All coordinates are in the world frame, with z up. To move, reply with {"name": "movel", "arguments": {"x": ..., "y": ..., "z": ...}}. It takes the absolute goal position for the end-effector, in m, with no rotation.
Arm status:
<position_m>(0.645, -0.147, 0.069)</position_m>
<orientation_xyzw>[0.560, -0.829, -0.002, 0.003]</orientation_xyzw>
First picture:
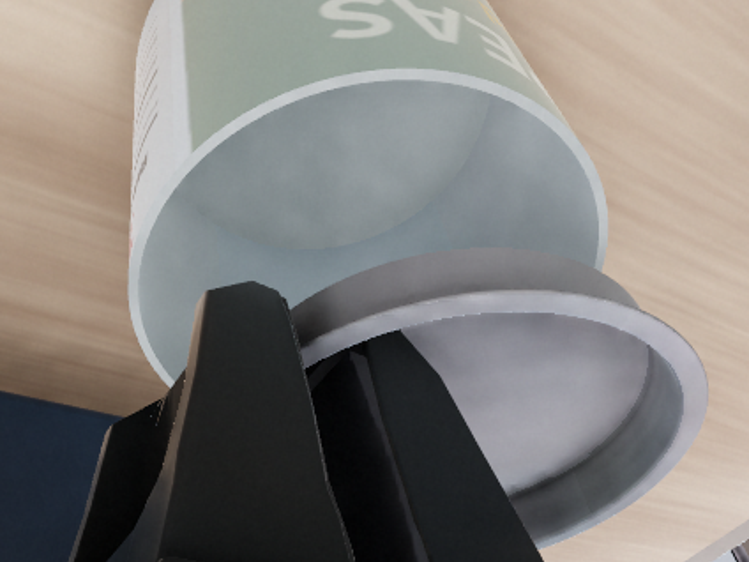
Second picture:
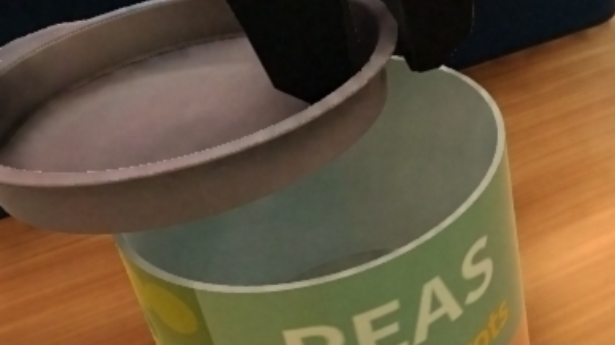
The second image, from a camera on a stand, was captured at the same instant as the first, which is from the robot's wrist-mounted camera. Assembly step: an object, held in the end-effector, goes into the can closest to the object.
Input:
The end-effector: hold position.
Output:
{"name": "movel", "arguments": {"x": 0.645, "y": -0.147, "z": 0.069}}

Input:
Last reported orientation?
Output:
[0.560, -0.829, -0.002, 0.003]
